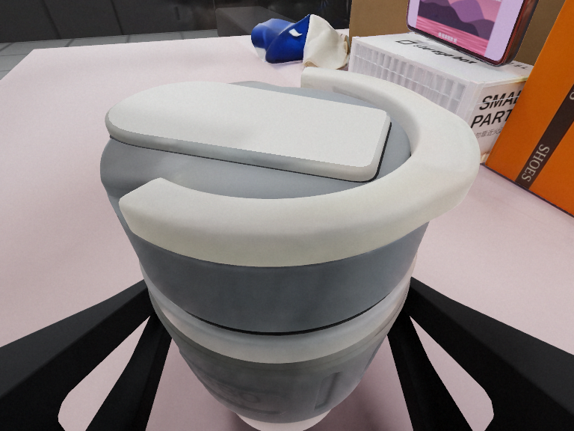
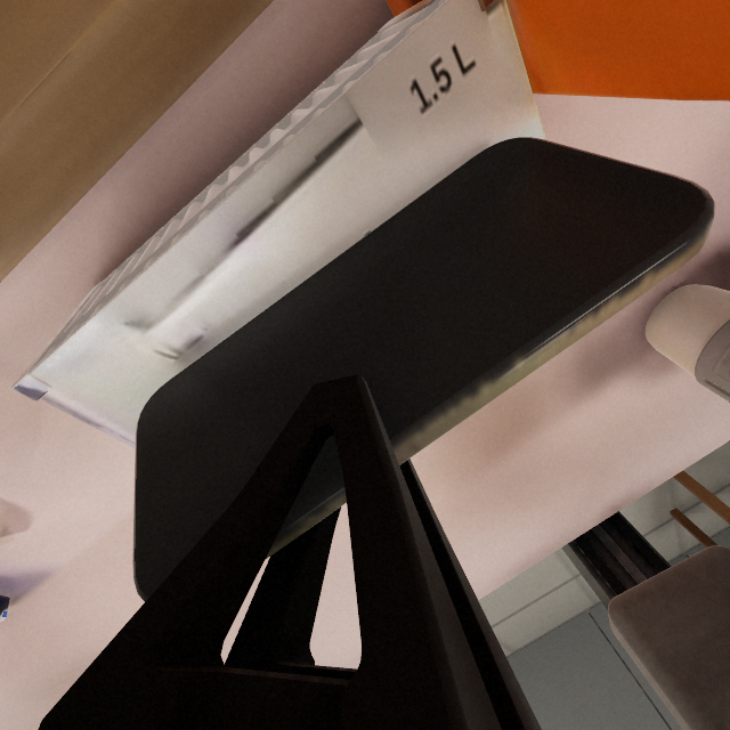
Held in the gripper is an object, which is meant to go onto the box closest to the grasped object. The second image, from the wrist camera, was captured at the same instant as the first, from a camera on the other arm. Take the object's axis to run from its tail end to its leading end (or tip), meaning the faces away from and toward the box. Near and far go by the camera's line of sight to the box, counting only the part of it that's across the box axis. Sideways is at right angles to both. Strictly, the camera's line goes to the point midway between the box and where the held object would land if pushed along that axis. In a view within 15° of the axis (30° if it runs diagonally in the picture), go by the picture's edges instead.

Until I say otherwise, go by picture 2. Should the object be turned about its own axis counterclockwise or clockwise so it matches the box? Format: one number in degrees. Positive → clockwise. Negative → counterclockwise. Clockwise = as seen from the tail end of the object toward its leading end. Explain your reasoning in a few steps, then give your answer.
Across its leading end, its midline runs from (166, 393) to (487, 158)
Matched to the box, that would run from (179, 400) to (483, 142)
So it's rolled about 5° clockwise
=> -5
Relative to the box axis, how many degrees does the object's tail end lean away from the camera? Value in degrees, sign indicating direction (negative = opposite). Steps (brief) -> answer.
If it were straight, the object would be seen about 23° from end-on
It's seen about 32° from end-on
Its tail end leans 32 - 23 = 9° away from the camera, so its leading end points toward the camera
=> 9
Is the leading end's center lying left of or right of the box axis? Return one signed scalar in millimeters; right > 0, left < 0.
4.8
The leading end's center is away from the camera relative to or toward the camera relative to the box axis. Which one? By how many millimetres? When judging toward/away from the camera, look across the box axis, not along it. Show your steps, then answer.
Picture 2: leading end at (324, 278), box at (320, 300)
Picture 1: leading end at (448, 45), box at (436, 51)
Let g be the gap along the axis, d the offset away from picture 2's camera, and s the offset to the right in picture 2
s ≈ 4.8 mm
In picture 2 it looks -6.8 mm out along the axis: 0.43 g + 0.9 d - 0.03 s = -6.8
In picture 1 it looks 6.8 mm out along the axis: 0.98 g - 0.1 d - 0.16 s = 6.8
Solving: g = 6.6 mm, d = -10.6 mm
=> Toward, 10.6 mm
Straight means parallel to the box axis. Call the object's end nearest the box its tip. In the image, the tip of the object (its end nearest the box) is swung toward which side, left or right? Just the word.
left
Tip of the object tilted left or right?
Left
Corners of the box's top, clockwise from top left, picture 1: (352, 37), (411, 32), (556, 71), (478, 83)
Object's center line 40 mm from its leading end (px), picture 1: (458, 3)
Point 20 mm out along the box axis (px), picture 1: (442, 31)
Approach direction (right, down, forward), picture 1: [0.00, 0.75, 0.67]
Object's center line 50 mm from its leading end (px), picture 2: (383, 359)
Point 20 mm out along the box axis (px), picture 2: (330, 322)
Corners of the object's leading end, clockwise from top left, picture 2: (156, 386), (485, 145), (490, 170), (176, 399)
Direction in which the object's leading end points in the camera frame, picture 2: [-0.40, -0.60, 0.69]
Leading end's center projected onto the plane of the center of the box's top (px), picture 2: (320, 272)
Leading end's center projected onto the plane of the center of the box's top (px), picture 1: (446, 52)
